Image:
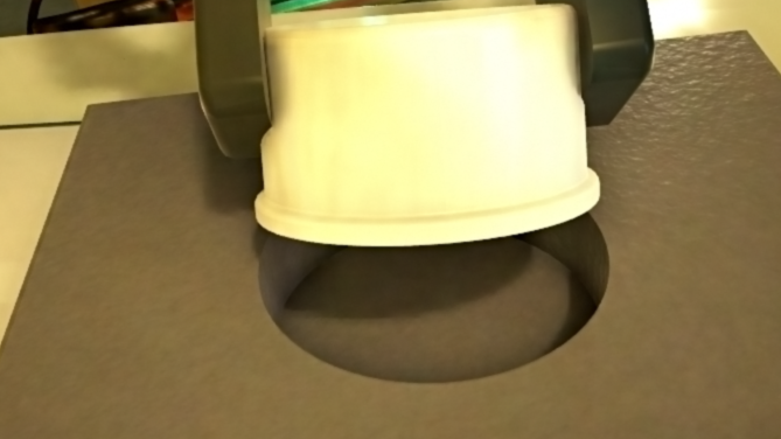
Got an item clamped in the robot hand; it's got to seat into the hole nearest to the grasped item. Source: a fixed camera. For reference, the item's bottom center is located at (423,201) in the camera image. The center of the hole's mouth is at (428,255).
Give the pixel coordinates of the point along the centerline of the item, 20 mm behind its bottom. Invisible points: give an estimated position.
(410,21)
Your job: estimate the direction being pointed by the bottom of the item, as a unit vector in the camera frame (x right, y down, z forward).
[0.09, 0.98, 0.19]
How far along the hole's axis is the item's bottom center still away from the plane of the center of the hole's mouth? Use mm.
8.3 mm
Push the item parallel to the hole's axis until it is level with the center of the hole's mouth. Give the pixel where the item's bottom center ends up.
(428,257)
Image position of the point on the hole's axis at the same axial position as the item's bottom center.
(423,199)
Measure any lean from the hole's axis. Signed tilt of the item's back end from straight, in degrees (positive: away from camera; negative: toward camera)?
+25°
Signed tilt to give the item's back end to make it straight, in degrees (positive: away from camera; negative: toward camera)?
-25°
